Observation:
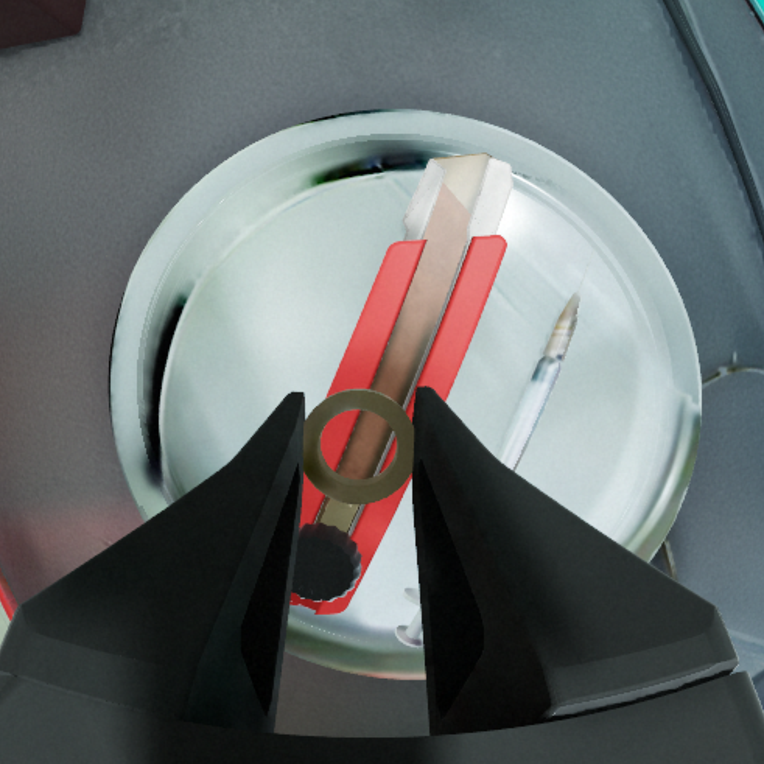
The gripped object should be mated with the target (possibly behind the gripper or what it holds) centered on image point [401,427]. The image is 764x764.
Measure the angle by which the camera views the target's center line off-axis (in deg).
14 degrees

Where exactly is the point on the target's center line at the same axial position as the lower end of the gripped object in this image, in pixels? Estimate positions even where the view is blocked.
(399, 447)

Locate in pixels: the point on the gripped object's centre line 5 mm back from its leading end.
(358, 446)

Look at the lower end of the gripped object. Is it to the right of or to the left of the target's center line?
left

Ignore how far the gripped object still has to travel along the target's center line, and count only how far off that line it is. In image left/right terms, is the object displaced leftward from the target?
Yes

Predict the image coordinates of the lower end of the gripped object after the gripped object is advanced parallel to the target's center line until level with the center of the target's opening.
(365, 424)

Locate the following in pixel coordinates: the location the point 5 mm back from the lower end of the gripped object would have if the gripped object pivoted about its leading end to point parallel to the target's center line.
(356, 449)
